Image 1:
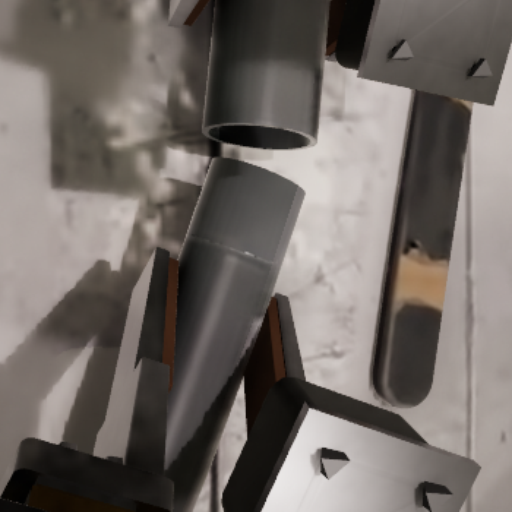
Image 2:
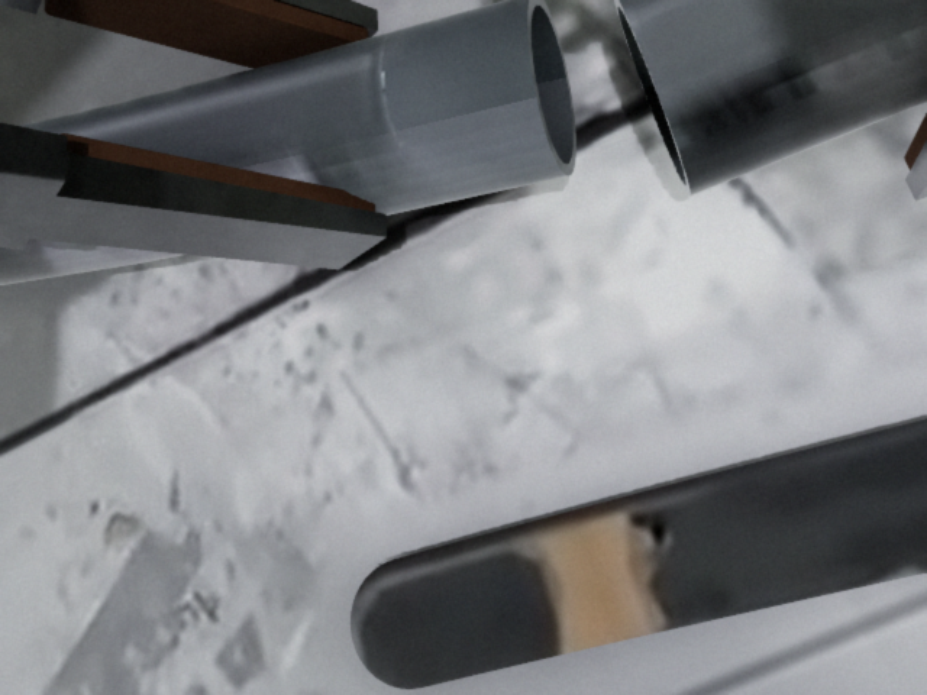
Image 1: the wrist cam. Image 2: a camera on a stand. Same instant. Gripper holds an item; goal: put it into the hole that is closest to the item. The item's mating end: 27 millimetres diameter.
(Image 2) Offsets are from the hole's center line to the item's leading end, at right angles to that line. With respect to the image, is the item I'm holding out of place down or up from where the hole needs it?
up
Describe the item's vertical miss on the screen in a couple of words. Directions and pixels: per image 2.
Too far up
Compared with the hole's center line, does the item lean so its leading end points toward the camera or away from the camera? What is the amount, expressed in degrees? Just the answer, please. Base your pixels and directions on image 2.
toward, 9°
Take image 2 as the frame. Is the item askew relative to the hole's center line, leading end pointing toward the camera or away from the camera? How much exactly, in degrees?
toward, 9°
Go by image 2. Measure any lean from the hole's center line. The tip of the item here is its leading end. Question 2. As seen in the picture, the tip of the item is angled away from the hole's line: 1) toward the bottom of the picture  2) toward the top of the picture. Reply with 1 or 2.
1
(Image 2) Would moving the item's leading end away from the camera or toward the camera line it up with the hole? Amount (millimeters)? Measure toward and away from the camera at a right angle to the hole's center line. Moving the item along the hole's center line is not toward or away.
away, 8.0 mm
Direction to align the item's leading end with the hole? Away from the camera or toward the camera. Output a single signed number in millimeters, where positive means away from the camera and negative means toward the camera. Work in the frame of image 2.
8.0
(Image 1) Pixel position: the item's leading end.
(258, 177)
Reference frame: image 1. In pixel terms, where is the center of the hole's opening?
(259, 136)
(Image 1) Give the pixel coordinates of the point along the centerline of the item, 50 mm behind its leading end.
(193, 352)
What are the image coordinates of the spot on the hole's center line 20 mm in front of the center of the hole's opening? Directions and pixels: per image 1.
(252, 205)
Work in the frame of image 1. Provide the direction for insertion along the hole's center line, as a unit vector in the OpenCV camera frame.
[0.10, -0.99, 0.06]
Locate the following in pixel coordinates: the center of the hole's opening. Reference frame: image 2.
(654, 95)
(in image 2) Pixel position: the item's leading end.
(553, 85)
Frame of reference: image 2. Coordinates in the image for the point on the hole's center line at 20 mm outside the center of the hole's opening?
(535, 147)
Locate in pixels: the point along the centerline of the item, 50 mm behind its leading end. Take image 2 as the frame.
(258, 151)
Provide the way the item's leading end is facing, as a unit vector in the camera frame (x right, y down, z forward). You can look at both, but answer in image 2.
[0.94, -0.13, -0.31]
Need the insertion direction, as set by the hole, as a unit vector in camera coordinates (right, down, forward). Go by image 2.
[0.91, -0.36, -0.21]
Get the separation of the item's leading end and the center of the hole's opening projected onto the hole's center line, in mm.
13.5 mm
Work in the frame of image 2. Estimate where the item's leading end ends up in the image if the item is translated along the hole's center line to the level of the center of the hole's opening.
(639, 47)
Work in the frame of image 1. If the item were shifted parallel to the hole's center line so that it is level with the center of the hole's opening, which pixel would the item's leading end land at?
(263, 128)
